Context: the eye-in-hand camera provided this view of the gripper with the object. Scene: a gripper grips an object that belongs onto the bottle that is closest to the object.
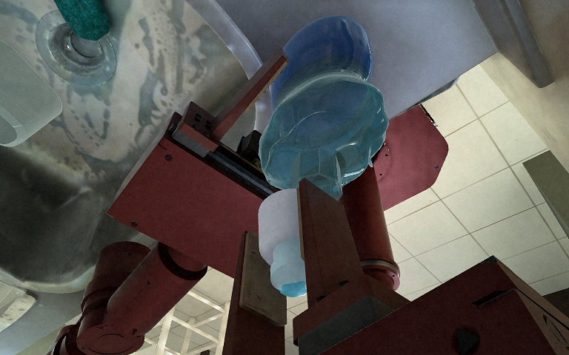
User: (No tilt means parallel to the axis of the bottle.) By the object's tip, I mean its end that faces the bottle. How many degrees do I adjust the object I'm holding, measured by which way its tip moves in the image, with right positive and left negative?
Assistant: 7°
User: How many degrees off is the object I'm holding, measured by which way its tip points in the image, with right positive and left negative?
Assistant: -7°
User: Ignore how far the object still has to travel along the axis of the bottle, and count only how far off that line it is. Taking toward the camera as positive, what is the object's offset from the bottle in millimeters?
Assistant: -2.7 mm
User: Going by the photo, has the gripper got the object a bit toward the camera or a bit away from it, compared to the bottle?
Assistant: A bit away from the camera, 2.7 mm.
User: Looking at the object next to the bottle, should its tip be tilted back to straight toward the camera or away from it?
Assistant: Its tip should be tilted back toward the camera.
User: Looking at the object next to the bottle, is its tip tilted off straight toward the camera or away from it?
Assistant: Its tip is tilted off away from the camera.
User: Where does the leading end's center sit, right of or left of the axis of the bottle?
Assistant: Left
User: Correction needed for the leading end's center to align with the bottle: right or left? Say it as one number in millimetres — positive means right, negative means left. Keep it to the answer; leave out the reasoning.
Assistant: 11.6
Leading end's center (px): (291, 213)
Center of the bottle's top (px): (316, 192)
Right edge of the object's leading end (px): (324, 211)
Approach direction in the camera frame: [0.06, -0.65, 0.76]
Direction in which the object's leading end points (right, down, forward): [-0.07, -0.63, 0.78]
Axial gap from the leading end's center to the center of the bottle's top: 11.8 mm
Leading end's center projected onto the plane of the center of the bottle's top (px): (292, 196)
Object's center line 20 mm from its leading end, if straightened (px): (289, 247)
